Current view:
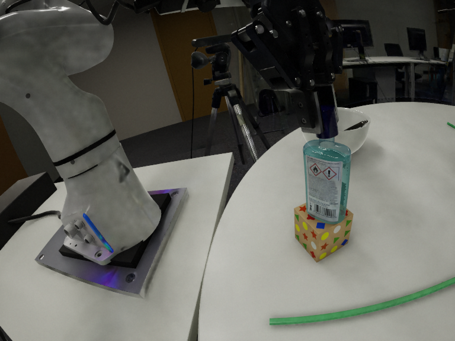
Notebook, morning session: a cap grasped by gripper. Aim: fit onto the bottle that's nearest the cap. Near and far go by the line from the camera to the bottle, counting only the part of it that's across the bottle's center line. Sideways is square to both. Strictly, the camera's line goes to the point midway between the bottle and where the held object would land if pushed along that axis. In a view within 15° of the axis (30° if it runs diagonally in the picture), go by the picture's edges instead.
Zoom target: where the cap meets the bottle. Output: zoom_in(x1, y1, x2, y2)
zoom_in(290, 90, 390, 190)
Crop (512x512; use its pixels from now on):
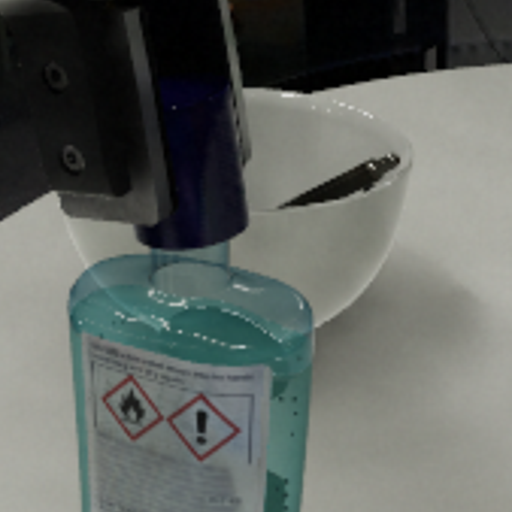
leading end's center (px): [192, 227]
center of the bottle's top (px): [191, 278]
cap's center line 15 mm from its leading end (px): [178, 150]
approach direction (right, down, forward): [0.23, 0.85, 0.48]
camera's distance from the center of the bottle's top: 21.5 cm
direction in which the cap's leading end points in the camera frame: [0.33, 0.86, 0.40]

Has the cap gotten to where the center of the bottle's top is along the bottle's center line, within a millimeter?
no
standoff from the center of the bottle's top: 9.4 mm
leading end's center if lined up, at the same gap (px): [190, 231]
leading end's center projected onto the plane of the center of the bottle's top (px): [194, 273]

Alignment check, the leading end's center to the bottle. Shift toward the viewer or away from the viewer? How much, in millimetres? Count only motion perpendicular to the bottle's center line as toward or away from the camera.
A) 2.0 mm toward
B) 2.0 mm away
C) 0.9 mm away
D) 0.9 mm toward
A

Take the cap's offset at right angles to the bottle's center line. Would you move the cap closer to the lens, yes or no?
Yes

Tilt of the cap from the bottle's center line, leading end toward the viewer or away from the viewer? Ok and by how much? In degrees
2° toward

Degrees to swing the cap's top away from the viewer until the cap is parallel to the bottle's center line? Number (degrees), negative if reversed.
-2

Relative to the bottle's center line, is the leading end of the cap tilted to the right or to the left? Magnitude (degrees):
7° right

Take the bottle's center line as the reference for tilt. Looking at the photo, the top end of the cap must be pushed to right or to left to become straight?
right
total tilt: 7°
